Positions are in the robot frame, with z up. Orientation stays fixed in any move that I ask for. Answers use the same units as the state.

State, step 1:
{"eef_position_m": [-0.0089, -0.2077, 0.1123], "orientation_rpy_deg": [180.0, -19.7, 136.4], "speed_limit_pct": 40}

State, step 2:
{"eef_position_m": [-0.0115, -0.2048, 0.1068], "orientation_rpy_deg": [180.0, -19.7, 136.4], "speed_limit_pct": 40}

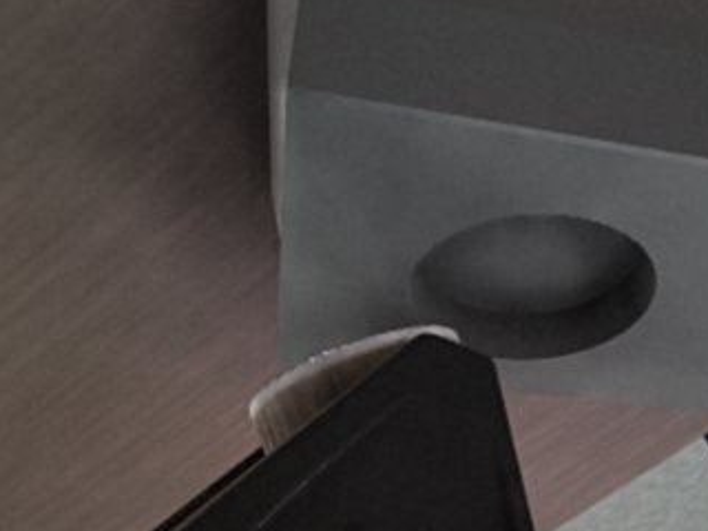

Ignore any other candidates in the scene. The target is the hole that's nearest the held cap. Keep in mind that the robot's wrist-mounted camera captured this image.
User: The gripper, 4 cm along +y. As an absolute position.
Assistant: [-0.0115, -0.1648, 0.1068]

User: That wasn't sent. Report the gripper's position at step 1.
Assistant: [-0.0089, -0.2077, 0.1123]
